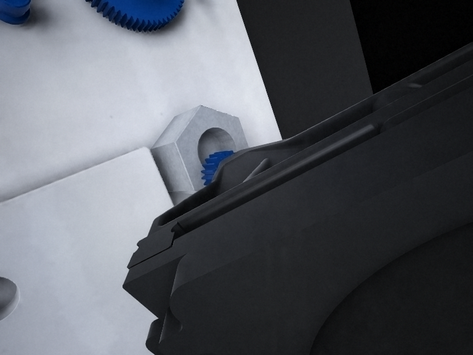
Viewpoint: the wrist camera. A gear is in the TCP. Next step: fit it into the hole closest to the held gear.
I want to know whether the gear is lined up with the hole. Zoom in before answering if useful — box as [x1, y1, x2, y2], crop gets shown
[140, 90, 300, 250]
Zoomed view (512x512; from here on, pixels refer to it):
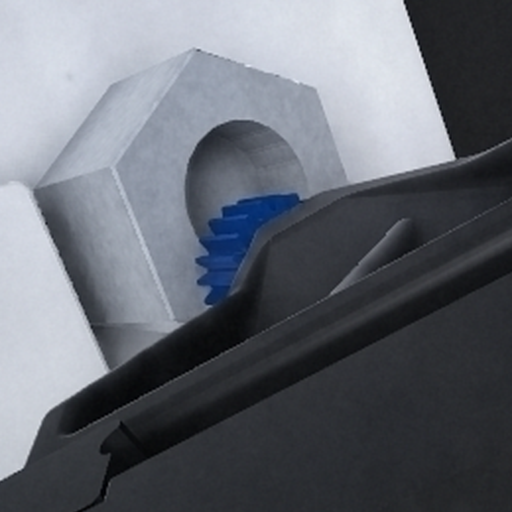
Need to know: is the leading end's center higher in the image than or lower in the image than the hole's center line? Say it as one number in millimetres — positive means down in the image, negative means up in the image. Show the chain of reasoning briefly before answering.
Leading end at (253, 266), hole at (250, 196)
Gap along the axis ≈ 1.9 mm
Pushed straight in, it lands at (246, 267)
Its miss has a component of 69.6 px down in the image
Scale that way ≈ 6.03 px/mm
Offset = 69.6 / 6.03 = 11.5 mm
So: 11.5
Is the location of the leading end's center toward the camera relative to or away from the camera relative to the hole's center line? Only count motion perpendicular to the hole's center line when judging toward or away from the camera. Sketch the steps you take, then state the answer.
Leading end at (253, 266), hole at (250, 196)
Gap along the axis ≈ 1.9 mm
Pushed straight in, it lands at (246, 267)
Its miss has a component of 15.0 px toward the camera
Scale that way ≈ 4.87 px/mm
Offset = 15.0 / 4.87 = 3.1 mm
So: Toward
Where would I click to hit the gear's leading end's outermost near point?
(196, 277)
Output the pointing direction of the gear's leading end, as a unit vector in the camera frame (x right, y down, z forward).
[-0.62, 0.02, 0.79]
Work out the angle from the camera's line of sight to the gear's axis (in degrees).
35
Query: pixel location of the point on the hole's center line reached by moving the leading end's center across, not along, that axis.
(257, 194)
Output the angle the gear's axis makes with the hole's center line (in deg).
2
